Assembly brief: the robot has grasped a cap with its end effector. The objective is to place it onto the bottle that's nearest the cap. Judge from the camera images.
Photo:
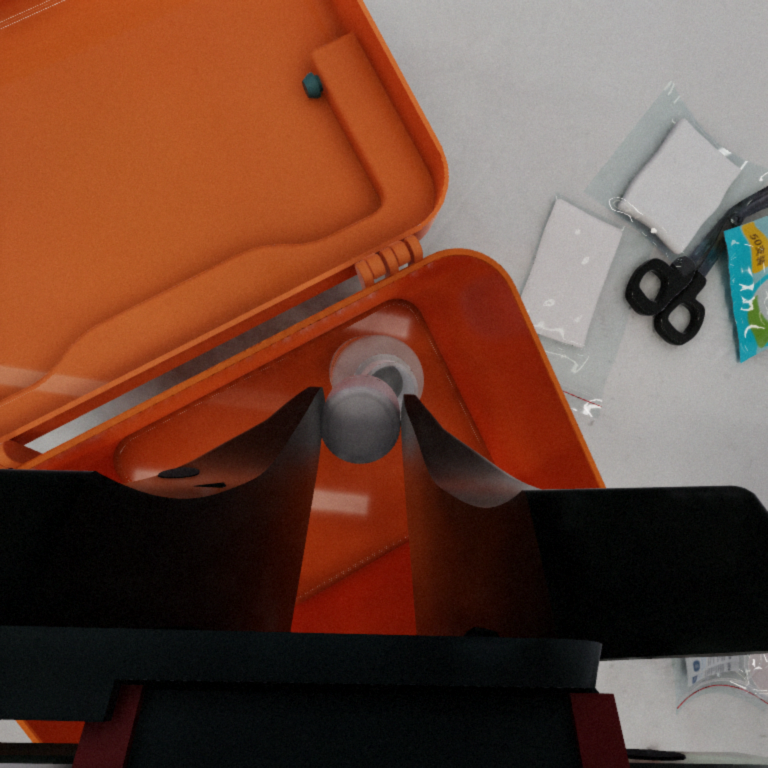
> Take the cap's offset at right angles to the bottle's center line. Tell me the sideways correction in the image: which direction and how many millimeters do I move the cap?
Right, 12.5 mm
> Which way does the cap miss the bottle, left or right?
left
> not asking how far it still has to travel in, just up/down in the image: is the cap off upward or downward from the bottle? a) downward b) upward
a
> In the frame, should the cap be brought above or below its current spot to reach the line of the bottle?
Above
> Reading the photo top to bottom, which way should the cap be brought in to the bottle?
Toward the top
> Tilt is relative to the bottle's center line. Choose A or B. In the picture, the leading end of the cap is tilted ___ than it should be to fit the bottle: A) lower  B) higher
B
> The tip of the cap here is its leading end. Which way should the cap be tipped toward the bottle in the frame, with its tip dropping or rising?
dropping
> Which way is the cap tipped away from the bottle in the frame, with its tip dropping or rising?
rising
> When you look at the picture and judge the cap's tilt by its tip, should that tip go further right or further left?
The tip should go further left.
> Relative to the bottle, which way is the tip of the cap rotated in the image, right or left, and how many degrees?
Right, 8 degrees
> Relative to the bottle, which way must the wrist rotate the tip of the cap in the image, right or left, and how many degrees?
Left, 8 degrees
